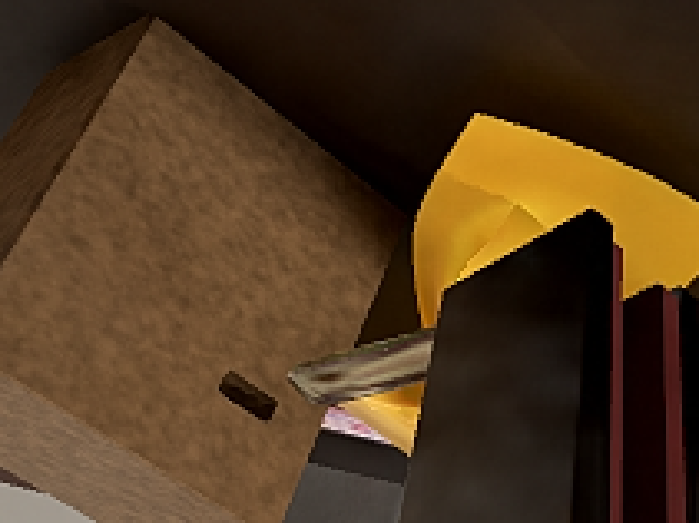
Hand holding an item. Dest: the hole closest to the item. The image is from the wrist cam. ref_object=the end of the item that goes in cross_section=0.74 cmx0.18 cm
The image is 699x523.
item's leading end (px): (298, 388)
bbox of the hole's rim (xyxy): [219, 371, 277, 421]
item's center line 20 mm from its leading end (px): (396, 365)
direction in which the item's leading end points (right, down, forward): [-0.72, 0.31, 0.61]
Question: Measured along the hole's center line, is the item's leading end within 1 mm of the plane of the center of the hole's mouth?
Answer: no
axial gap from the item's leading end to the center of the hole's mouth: 9.0 mm
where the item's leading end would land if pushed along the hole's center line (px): (259, 396)
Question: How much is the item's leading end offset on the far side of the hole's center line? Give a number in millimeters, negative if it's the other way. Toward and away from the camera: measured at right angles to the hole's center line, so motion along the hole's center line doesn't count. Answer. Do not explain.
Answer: 1.7
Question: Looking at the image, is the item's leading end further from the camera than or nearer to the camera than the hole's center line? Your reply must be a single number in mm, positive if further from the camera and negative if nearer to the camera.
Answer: 1.7
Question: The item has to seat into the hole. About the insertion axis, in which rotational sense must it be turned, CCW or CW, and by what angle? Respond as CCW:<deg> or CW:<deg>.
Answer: CCW:11.6
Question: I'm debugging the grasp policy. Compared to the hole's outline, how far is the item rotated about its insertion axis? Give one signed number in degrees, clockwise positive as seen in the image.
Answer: 11.6°
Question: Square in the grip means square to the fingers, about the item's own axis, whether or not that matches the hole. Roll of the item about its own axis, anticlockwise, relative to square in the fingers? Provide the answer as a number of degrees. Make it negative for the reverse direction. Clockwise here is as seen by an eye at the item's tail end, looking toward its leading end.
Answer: -12.1
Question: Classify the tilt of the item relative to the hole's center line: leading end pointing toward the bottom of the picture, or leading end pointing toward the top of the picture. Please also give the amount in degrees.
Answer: down, 0.6 degrees
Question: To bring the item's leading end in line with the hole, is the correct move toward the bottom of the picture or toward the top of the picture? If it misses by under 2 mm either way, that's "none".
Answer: none
